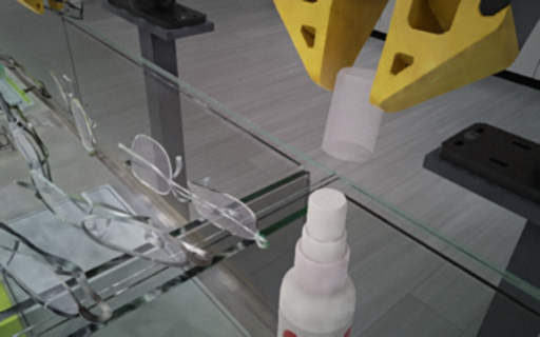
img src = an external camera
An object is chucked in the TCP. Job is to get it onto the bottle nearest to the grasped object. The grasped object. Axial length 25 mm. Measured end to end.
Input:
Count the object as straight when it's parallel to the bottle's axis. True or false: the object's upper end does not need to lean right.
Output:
true

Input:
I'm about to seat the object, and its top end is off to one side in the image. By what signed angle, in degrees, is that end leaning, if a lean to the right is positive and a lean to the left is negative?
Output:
4.7°

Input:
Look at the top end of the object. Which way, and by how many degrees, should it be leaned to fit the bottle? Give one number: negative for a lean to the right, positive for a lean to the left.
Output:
+4.7°

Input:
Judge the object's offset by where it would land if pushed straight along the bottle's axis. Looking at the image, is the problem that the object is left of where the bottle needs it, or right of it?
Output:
It's right of it.

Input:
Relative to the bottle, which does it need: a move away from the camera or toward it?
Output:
toward

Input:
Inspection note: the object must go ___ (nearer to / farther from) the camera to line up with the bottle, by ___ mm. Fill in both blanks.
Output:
Nearer to, 6.8 mm

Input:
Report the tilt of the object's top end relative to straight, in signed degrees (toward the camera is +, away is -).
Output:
-8.6°

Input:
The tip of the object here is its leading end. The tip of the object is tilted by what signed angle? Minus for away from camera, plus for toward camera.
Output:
+8.6°
